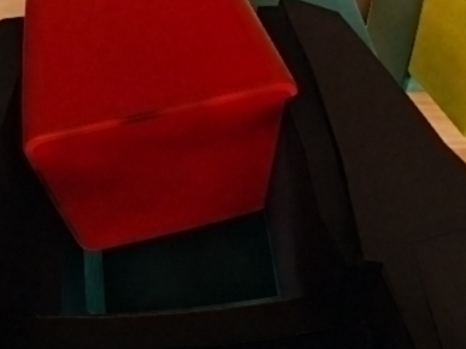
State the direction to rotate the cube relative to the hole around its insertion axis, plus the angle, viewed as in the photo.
clockwise, 9°

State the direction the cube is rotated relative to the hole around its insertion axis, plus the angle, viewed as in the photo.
counterclockwise, 9°

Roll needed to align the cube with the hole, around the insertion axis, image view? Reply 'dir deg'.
cw 9

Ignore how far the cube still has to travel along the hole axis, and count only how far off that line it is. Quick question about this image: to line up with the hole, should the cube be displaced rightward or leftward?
It should be displaced rightward.

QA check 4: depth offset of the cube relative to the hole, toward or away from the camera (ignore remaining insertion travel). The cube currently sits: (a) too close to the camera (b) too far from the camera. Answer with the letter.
b

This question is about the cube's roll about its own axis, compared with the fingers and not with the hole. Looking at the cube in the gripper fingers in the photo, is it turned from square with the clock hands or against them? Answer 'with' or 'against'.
against

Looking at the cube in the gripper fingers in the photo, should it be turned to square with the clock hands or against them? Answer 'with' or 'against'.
with

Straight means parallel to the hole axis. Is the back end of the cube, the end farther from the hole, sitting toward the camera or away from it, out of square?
Away from it

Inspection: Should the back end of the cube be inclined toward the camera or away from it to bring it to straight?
The back end should be inclined 12° toward the camera.

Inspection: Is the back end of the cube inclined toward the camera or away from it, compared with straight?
The back end is inclined 12° away from the camera.
